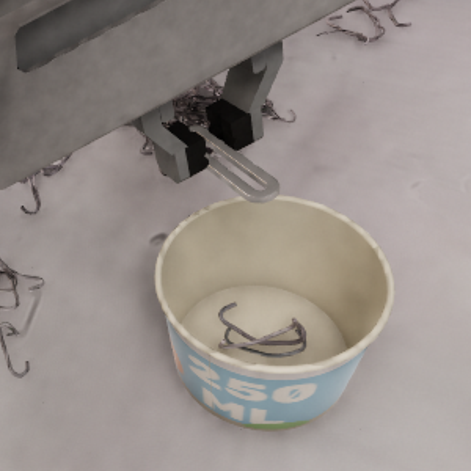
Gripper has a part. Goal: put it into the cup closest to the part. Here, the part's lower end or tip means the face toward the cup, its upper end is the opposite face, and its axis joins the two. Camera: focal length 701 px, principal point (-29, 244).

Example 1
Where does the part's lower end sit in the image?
(224, 165)

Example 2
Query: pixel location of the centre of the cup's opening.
(268, 273)

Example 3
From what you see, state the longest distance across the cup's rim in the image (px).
227 px

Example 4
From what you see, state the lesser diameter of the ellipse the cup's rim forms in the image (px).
166 px

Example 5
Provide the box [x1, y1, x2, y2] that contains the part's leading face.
[170, 127, 287, 209]

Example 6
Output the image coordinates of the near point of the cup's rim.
(263, 364)

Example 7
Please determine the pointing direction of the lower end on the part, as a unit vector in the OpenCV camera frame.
[0.33, 0.69, 0.65]

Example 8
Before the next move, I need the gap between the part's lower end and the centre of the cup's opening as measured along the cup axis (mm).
42 mm

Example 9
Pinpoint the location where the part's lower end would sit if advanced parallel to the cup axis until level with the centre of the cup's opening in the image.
(221, 230)

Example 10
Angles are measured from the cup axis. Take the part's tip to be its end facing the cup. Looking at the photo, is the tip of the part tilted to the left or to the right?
To the right.

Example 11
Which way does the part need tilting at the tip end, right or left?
Left

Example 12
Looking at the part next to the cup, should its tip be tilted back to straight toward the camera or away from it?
Its tip should be tilted back away from the camera.

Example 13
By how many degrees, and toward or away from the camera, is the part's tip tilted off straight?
4 degrees, toward the camera.

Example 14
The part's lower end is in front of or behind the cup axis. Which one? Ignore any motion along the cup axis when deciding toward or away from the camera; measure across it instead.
Behind

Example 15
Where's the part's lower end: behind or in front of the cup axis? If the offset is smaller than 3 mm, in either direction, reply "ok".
Behind
